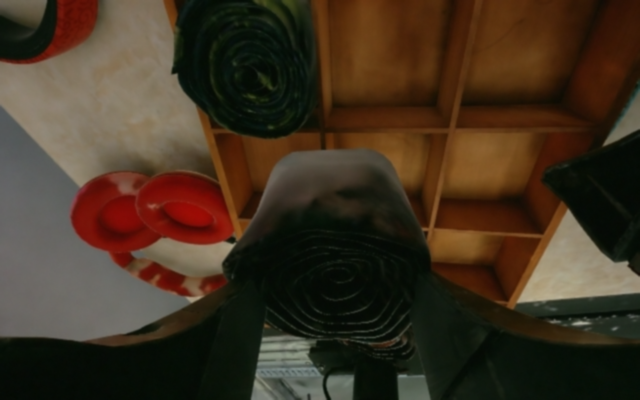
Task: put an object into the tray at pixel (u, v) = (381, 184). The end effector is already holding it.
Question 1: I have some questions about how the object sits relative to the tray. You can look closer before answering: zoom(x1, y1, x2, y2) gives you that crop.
zoom(200, 70, 520, 390)
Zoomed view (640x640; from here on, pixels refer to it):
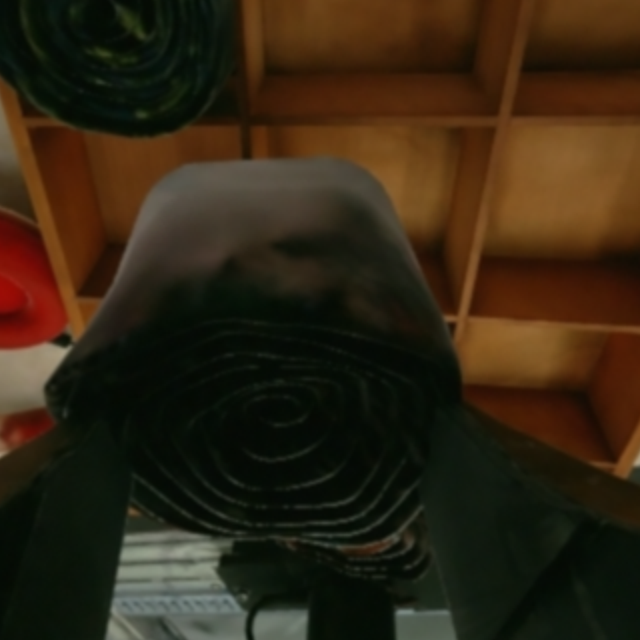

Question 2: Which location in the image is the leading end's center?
(265, 272)

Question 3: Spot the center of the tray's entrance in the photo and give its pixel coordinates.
(362, 228)

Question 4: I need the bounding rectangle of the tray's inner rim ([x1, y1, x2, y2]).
[249, 124, 497, 316]

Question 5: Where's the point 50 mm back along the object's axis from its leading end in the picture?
(267, 387)

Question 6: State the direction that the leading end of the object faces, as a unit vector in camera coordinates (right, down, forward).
[0.03, -0.56, 0.83]

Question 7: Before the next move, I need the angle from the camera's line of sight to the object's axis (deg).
36 deg

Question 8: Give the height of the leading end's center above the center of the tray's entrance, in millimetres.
37.1 mm

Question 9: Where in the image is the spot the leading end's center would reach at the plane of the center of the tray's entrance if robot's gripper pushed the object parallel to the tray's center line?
(277, 214)

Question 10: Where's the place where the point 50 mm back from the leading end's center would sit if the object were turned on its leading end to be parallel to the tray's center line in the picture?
(243, 388)

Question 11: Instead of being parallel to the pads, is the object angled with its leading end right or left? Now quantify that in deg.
0 deg

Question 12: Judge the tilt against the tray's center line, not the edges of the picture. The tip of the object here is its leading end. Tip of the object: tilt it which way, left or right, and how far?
7° to the right

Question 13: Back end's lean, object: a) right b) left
a

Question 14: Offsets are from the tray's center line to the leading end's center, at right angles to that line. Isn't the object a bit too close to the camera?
Yes

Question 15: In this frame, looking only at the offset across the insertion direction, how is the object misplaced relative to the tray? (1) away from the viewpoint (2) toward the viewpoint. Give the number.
2

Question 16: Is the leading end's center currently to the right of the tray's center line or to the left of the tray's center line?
Left

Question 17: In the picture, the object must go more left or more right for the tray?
More right
